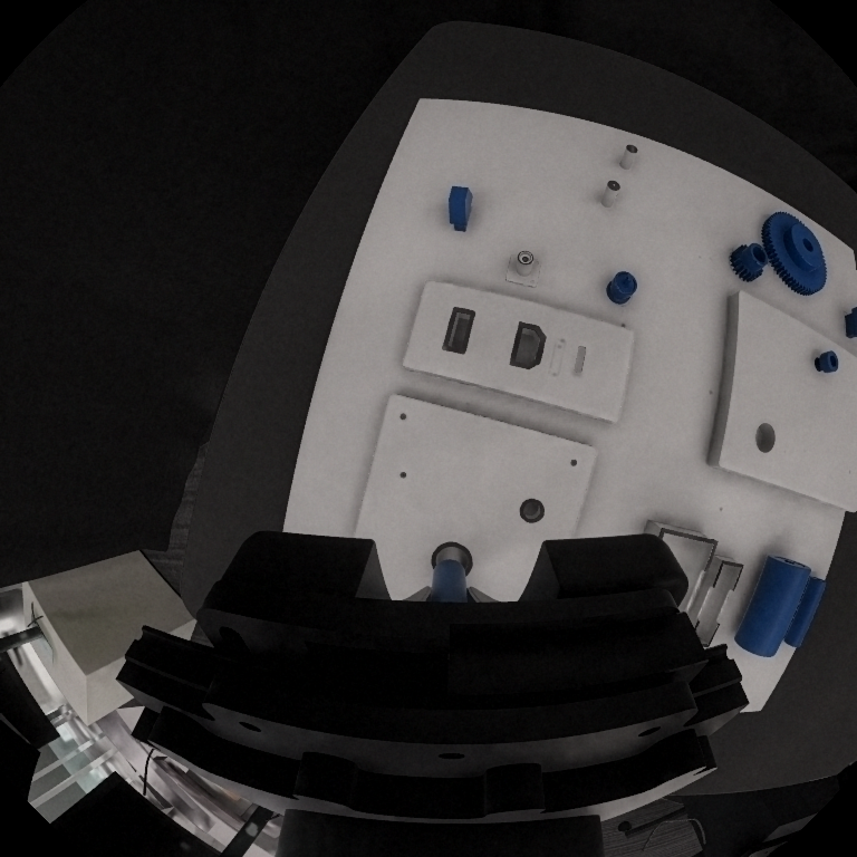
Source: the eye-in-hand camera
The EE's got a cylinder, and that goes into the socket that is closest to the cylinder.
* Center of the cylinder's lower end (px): (449, 573)
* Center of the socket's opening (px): (452, 562)
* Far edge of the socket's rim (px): (446, 576)
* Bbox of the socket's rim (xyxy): [435, 546, 468, 577]
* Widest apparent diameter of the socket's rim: 33 px
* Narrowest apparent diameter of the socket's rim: 30 px
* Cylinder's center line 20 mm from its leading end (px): (449, 589)
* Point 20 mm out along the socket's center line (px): (447, 575)
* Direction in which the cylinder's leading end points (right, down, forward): [0.05, 0.01, 1.00]
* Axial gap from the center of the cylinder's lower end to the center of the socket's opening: 8.6 mm
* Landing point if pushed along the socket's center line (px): (451, 568)
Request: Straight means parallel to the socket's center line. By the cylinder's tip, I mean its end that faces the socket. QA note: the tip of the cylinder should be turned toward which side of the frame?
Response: Right
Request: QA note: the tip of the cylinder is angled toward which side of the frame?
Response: Left
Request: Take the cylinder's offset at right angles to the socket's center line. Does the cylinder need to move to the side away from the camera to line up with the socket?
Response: No
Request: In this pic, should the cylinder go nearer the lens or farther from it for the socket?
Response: Nearer
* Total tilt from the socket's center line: 7 degrees
